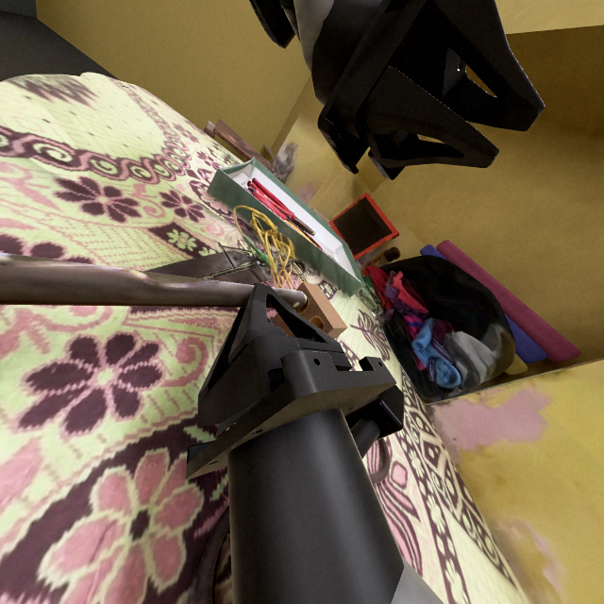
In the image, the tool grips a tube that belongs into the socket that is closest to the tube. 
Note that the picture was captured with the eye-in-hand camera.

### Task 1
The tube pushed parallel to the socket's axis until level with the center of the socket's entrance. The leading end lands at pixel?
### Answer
(301, 300)

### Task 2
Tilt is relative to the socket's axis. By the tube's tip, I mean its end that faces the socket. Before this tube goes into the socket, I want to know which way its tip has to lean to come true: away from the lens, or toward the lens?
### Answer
Toward the lens

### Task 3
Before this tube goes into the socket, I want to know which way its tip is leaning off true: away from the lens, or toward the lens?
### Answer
Away from the lens

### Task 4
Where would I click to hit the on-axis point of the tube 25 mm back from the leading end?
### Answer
(284, 298)

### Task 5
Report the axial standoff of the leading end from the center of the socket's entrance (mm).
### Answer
2

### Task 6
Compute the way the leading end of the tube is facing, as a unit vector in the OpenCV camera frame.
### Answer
[0.61, 0.03, 0.79]

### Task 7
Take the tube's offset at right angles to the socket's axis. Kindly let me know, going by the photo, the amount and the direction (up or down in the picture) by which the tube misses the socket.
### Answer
Up, 4 mm

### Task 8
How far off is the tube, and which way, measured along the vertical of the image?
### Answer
4 mm toward the top

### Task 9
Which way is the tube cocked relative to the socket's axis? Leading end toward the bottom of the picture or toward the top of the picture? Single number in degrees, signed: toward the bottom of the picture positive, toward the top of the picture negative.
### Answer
-3

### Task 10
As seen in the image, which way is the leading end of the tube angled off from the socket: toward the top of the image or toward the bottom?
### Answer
top

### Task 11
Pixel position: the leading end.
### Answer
(300, 300)

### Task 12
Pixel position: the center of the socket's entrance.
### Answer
(301, 303)
